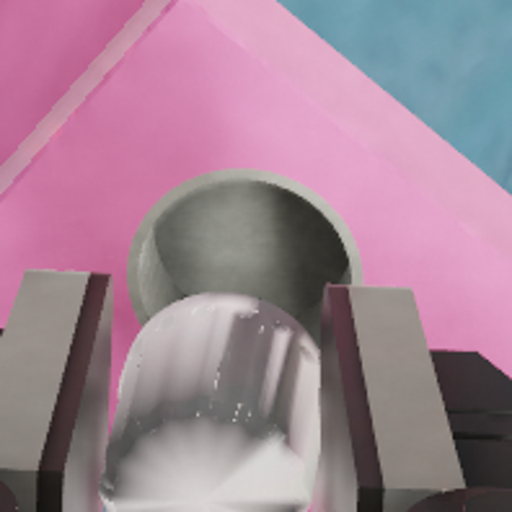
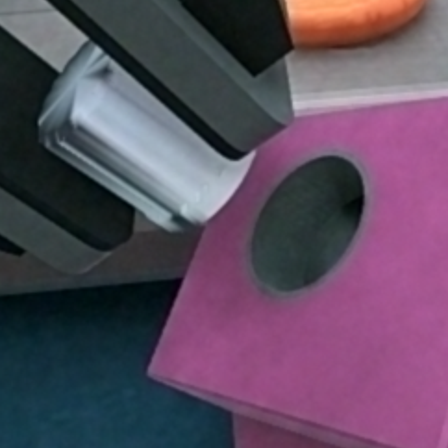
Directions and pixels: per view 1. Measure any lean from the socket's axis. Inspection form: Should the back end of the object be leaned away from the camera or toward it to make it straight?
The back end should be leaned 3° away from the camera.
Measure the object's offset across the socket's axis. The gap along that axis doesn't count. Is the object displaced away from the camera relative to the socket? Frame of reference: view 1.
Yes
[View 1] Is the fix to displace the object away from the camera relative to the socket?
No
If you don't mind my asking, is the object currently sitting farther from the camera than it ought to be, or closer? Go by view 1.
farther
